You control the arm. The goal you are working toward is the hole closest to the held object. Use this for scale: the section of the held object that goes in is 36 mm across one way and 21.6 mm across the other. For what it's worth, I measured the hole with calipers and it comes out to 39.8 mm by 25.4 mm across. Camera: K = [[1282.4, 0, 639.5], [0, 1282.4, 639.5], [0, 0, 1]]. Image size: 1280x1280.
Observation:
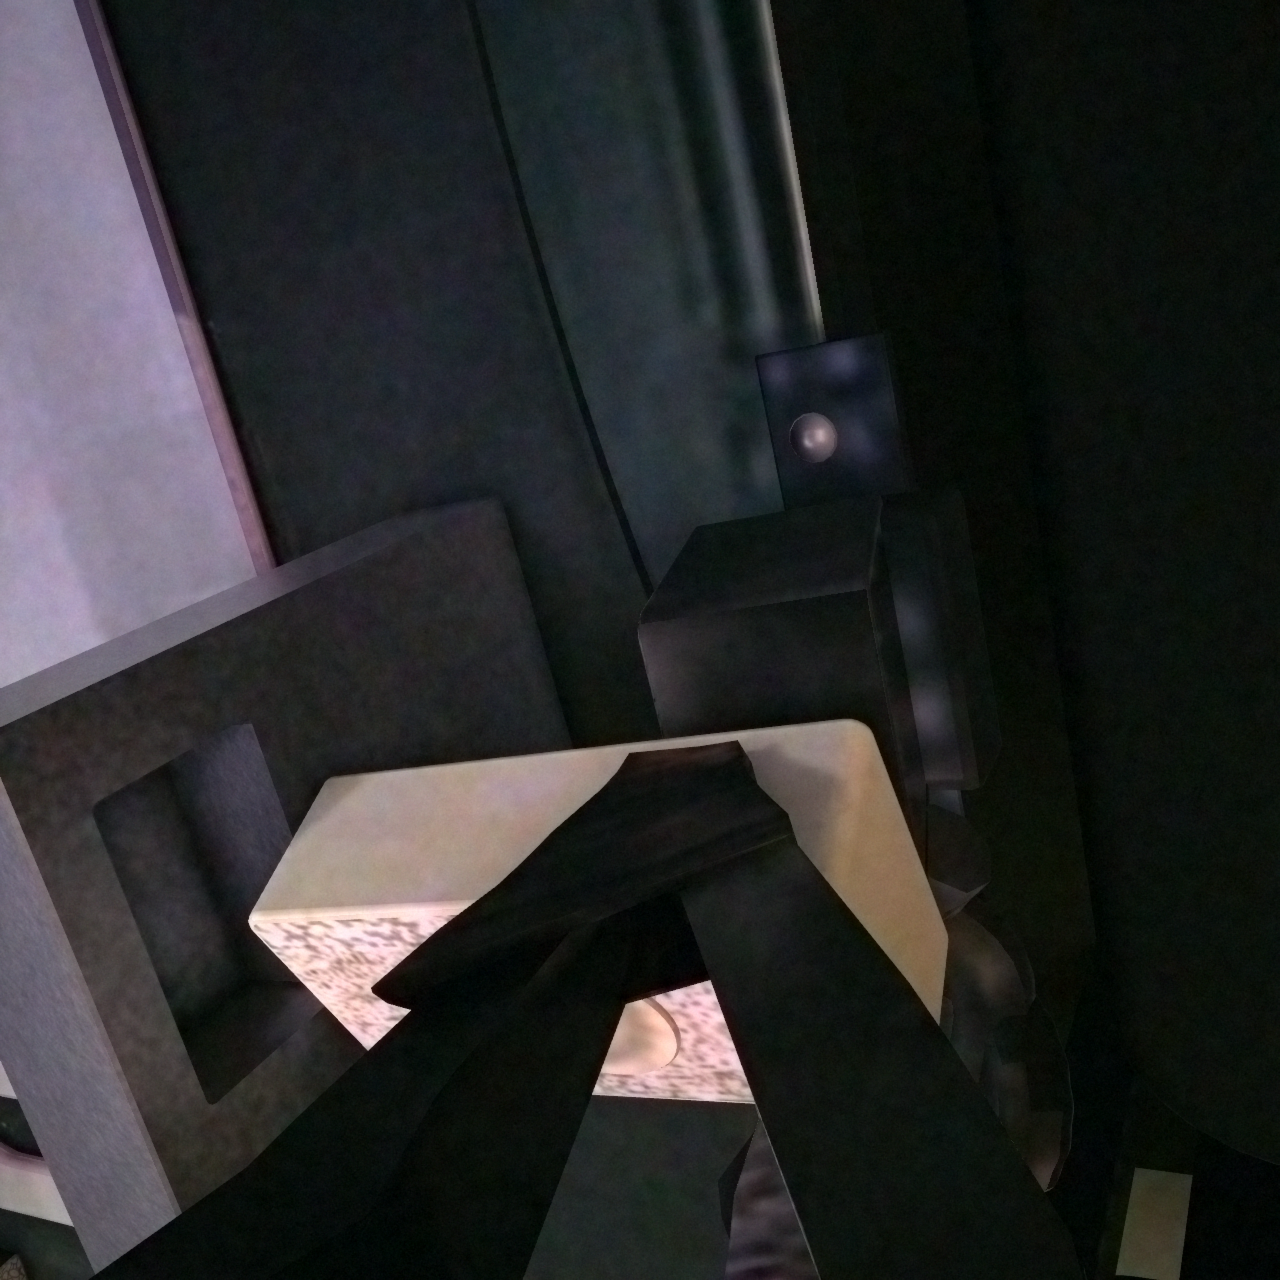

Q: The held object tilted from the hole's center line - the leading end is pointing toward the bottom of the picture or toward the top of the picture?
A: Down
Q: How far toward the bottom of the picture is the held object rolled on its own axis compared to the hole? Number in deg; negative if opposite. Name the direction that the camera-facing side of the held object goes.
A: 23
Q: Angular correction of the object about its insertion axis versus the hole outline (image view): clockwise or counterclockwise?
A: clockwise
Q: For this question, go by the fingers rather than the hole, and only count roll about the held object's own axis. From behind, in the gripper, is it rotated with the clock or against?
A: against
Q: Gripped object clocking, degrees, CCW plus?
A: +8°
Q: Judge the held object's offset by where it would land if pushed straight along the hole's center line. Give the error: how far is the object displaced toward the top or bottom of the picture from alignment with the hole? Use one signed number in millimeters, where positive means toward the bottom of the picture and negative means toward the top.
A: +3.0 mm
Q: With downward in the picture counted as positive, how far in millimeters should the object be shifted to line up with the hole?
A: -3.0 mm
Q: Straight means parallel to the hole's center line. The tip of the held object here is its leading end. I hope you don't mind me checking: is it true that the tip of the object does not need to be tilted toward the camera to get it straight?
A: Yes
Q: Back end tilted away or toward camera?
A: away
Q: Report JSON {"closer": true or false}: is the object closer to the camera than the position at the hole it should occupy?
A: {"closer": false}
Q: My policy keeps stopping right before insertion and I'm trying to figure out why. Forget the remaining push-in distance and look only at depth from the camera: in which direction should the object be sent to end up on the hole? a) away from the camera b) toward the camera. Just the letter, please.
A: b
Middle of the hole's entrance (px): (230, 905)
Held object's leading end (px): (360, 933)
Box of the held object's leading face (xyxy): [238, 775, 458, 1086]
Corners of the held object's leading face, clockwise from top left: (321, 775), (458, 942), (397, 1086), (238, 920)
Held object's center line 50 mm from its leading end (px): (722, 917)
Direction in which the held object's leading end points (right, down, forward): [-0.88, 0.14, 0.46]
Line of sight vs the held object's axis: 49°
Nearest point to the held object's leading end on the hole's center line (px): (297, 906)
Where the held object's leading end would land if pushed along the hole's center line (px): (293, 931)
